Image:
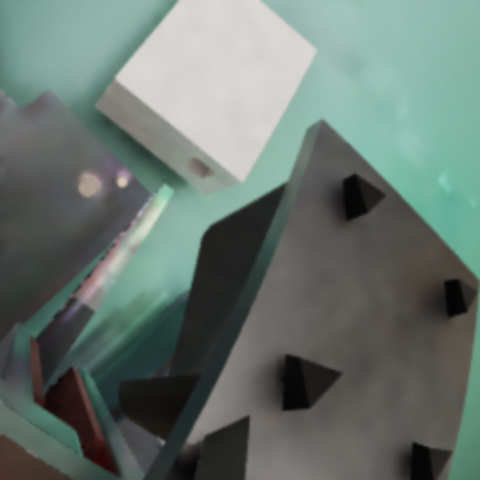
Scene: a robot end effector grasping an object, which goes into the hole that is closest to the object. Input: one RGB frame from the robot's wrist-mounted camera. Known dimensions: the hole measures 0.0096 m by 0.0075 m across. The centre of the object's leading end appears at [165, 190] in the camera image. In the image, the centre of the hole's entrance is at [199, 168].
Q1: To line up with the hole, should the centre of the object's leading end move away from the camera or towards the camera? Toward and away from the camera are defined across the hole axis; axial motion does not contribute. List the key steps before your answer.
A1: Leading end at [165, 190], hole at [199, 168]
Gap along the axis ≈ 12.1 mm
Pushed straight in, it lands at [188, 156]
Its miss has a component of 4.2 px towards the camera
Scale that way ≈ 1.44 px/mm
Offset = 4.2 / 1.44 = 2.9 mm
=> Away
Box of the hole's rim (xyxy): [182, 156, 216, 179]
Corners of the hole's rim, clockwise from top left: [182, 163], [195, 156], [216, 173], [202, 179]
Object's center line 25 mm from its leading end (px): [111, 266]
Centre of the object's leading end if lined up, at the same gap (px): [176, 202]
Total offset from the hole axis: 5.3 mm
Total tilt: 1°
